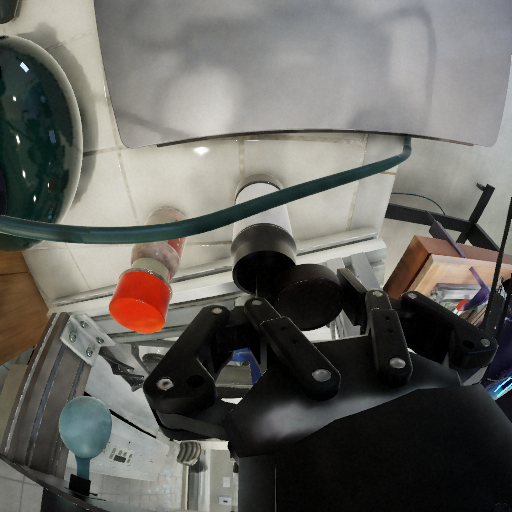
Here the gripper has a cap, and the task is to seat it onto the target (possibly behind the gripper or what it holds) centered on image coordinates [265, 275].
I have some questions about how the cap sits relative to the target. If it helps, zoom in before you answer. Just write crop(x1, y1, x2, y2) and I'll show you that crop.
crop(220, 180, 450, 410)
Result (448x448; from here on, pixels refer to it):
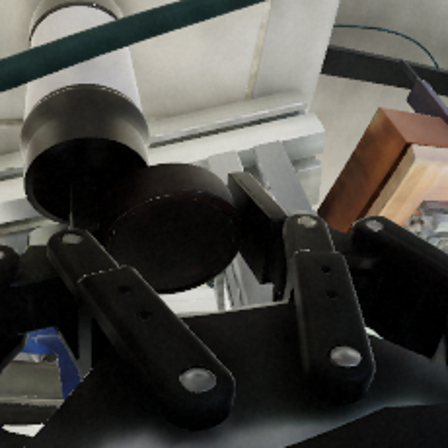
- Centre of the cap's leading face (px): (165, 218)
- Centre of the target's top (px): (87, 186)
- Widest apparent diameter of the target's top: 128 px
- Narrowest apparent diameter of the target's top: 89 px
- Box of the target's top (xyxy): [23, 137, 151, 227]
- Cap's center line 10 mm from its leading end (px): (170, 240)
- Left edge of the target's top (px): (24, 195)
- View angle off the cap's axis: 43°
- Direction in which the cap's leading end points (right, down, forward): [-0.01, -0.56, 0.83]
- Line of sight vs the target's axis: 46°
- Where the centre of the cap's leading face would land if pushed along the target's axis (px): (162, 204)
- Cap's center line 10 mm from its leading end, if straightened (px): (170, 243)
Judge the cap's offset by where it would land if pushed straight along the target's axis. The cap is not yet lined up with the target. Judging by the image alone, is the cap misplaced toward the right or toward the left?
Toward the right
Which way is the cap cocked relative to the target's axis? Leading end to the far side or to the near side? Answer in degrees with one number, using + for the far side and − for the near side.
7
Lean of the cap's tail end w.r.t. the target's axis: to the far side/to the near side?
Near side
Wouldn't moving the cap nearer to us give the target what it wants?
Yes
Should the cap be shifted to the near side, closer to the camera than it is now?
Yes
